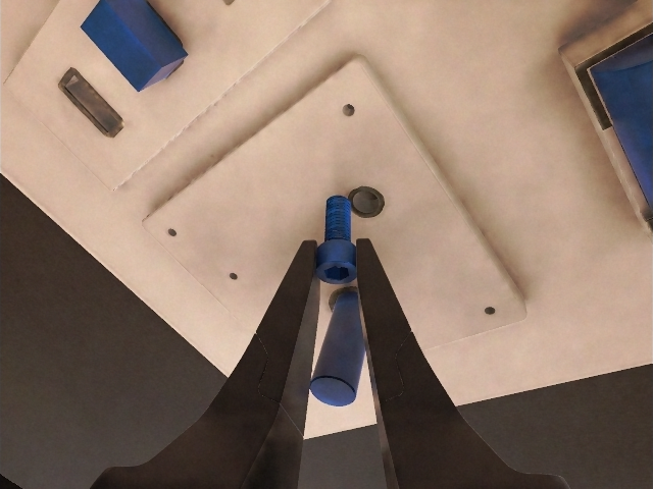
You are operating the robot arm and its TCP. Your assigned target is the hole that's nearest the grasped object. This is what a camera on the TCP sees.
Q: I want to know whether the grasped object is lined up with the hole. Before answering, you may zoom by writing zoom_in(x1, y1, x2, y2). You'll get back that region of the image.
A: zoom_in(280, 140, 410, 270)
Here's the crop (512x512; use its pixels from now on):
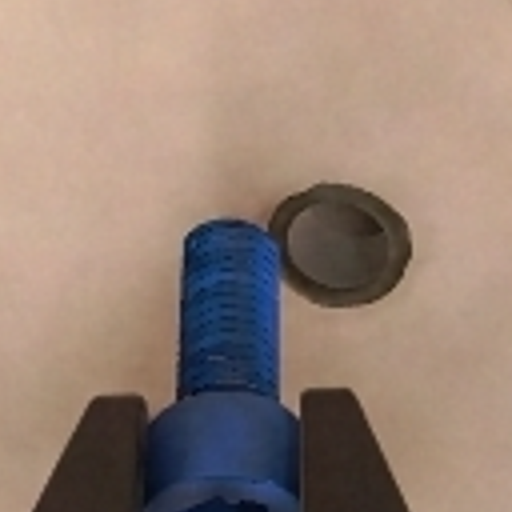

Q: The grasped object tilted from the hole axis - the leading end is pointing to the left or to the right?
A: Left

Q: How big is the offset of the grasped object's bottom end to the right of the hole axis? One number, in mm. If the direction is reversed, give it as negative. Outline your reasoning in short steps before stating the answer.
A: Leading end at (230, 250), hole at (337, 247)
Gap along the axis ≈ 4.1 mm
Pushed straight in, it lands at (240, 227)
Its miss has a component of 98.2 px to the left
Scale that way ≈ 11.58 px/mm
Offset = 98.2 / 11.58 = 8.5 mm
=> -8.5

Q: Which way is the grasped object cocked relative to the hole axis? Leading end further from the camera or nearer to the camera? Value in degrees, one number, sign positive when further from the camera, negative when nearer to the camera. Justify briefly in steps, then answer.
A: Leading end at (230, 250)
20 mm back along its center line: (228, 438)
If it were straight, that would be at (175, 382)
The difference has a component of 43.4 px further from the camera
At about 10.29 px/mm, that's 43.4 / 10.29 = 4.2 mm
Its rear end leans asin(4.2 / 20) = 12° that way, so its leading end points nearer to the camera
=> -12
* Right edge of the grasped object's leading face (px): (278, 258)
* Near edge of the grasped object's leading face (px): (244, 217)
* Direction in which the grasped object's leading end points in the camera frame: [0.03, -0.79, 0.61]
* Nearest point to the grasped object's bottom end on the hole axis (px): (330, 271)
